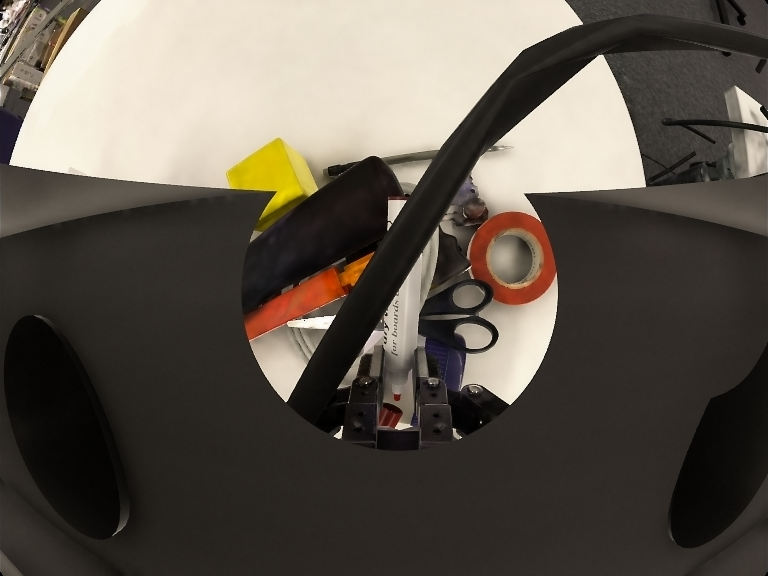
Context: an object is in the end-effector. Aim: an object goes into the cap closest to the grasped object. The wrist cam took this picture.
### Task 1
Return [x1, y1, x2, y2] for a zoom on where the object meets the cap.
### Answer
[350, 340, 450, 440]
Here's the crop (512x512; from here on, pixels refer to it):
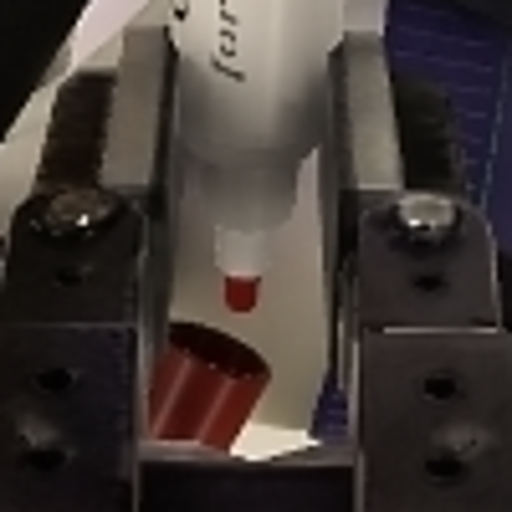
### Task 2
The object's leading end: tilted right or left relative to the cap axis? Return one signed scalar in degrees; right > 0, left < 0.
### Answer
+18.4
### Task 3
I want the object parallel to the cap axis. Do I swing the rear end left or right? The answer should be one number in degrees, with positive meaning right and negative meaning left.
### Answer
+18.4
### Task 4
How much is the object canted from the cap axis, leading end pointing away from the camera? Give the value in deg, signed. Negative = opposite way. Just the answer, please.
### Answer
+17.8
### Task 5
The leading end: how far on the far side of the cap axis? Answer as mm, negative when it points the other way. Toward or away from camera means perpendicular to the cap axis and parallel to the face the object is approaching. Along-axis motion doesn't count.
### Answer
-1.9
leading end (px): (240, 309)
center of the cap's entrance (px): (218, 349)
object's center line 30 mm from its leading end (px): (253, 85)
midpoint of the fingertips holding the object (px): (253, 100)
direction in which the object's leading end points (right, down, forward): [-0.03, 0.97, 0.23]
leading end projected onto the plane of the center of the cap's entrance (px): (218, 354)
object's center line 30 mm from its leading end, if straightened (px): (345, 87)
